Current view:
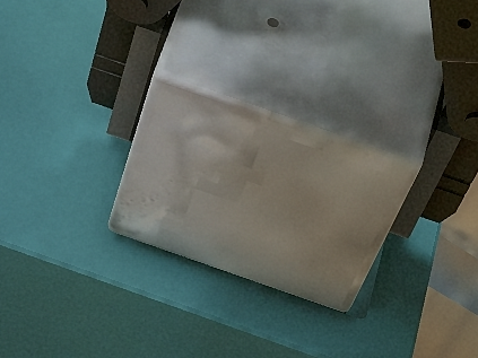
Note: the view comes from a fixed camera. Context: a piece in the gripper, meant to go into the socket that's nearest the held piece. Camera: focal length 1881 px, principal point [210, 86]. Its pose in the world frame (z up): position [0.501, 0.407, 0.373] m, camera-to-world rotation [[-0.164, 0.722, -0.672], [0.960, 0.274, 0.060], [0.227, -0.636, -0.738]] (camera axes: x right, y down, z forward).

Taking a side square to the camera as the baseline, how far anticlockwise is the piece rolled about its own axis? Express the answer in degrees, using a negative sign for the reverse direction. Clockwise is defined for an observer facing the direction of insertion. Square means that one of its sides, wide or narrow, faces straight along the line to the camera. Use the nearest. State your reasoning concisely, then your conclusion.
Across its bottom, its midline runs from [140, 138] to [372, 219]
Square to the camera, that would run from [142, 134] to [370, 224]
So it's rolled about 3° anticlockwise
Answer: 3
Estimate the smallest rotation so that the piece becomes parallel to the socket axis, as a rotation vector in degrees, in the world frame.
[-1, -1, 0]
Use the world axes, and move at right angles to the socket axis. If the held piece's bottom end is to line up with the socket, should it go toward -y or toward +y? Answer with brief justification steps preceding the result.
Move to the right ≈ 2.2 mm, along [0.15, 0.99, 0.00]
Move away from the viewer ≈ 4.6 mm, along [-0.99, 0.15, 0.00]
y: 2.2 × 0.99 + 4.6 × 0.15 = 2.9 mm
Answer: +y
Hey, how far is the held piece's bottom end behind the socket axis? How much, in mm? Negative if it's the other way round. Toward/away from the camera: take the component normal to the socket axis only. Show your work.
Bottom at [256, 179], socket at [267, 176]
Gap along the axis ≈ 3.2 mm
Pushed straight in, it lands at [252, 187]
Its miss has a component of 15.9 px toward the viewer
Scale that way ≈ 3.45 px/mm
Offset = 15.9 / 3.45 = 4.6 mm
Answer: -4.6
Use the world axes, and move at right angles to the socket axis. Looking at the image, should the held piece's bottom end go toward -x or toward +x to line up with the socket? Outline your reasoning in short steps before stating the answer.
Move to the right ≈ 2.2 mm, along [0.15, 0.99, 0.00]
Move away from the viewer ≈ 4.6 mm, along [-0.99, 0.15, 0.00]
x: 2.2 × 0.15 + 4.6 × -0.99 = -4.2 mm
Answer: -x
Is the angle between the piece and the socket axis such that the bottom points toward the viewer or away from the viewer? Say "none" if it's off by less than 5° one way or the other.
none
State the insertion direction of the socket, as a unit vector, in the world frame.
[0.00, 0.00, -1.00]
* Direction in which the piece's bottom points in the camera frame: [-0.21, 0.62, 0.75]
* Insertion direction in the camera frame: [-0.23, 0.64, 0.74]
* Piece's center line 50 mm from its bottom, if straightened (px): [317, 29]
